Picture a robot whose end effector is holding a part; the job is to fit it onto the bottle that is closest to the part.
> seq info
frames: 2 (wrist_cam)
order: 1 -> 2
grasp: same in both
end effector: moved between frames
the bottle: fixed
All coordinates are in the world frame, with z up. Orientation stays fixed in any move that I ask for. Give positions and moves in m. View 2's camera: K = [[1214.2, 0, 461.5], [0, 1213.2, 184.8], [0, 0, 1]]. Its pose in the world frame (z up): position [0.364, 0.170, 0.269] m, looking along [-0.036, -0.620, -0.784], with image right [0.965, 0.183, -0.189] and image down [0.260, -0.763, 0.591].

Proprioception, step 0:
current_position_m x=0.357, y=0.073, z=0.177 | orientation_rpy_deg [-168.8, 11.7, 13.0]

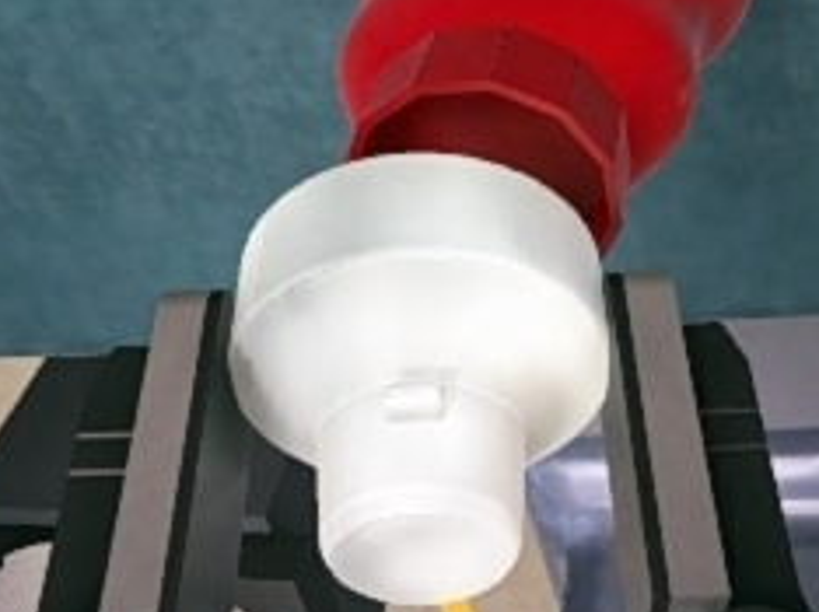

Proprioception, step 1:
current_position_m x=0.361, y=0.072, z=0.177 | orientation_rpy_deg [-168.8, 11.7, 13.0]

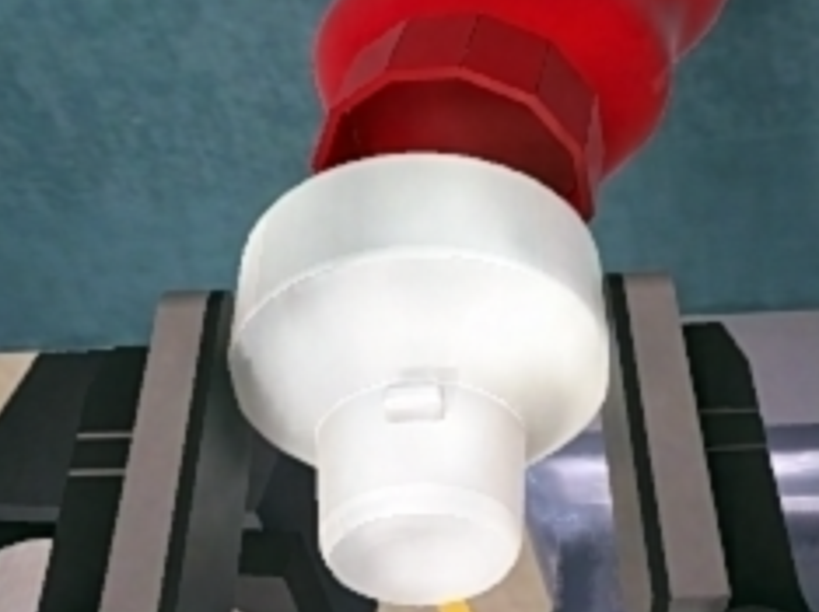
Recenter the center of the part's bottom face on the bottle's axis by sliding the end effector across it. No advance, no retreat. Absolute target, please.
x=0.361, y=0.075, z=0.177
